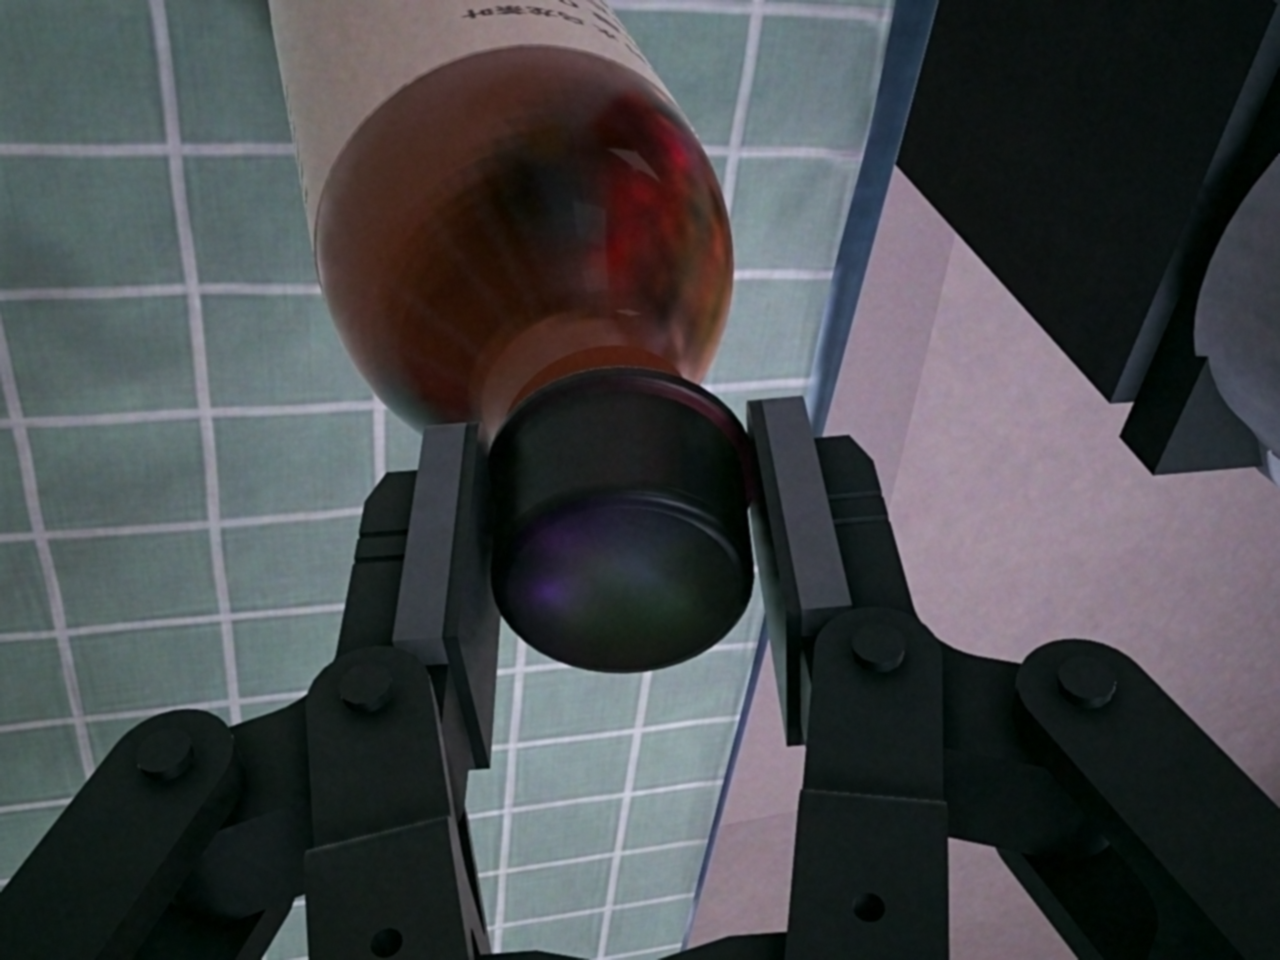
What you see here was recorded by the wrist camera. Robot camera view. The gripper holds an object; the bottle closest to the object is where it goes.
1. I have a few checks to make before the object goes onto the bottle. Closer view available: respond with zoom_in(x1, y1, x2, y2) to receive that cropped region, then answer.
zoom_in(380, 290, 830, 740)
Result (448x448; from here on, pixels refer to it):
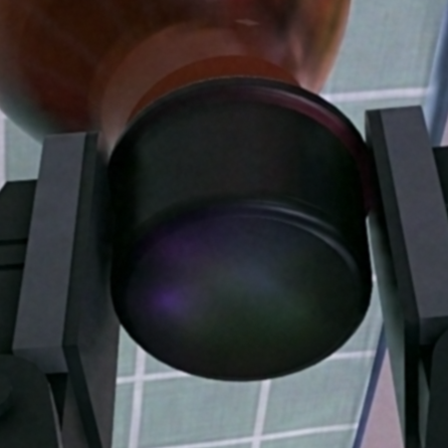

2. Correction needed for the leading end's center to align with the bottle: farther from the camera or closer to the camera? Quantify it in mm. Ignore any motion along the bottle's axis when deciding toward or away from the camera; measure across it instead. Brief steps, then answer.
Leading end at [240, 182], bottle at [217, 137]
Gap along the axis ≈ 12.5 mm
Pushed straight on, it lands at [216, 123]
Its miss has a component of 12.8 px closer to the camera
Scale that way ≈ 5.75 px/mm
Offset = 12.8 / 5.75 = 2.2 mm
Answer: farther, 2.2 mm

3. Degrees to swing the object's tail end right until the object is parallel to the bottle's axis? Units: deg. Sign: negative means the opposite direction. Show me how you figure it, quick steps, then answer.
Leading end at [240, 182]
20 mm back along its center line: [241, 295]
If it were straight, that would be at [285, 289]
The difference has a component of 42.3 px left
At about 8.68 px/mm, that's 42.3 / 8.68 = 4.9 mm
Its tail end leans asin(4.9 / 20) = 14° that way, so its leading end points right
Answer: 14

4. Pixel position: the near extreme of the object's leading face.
[200, 79]

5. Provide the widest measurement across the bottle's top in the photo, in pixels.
195 px

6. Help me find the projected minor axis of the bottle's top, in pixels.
150 px

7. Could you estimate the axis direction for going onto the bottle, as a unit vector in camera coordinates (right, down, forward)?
[-0.27, -0.63, 0.73]

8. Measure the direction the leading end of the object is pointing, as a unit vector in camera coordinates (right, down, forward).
[-0.02, -0.66, 0.76]

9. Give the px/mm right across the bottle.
7.4

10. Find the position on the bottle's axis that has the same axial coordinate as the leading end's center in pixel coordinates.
[241, 195]
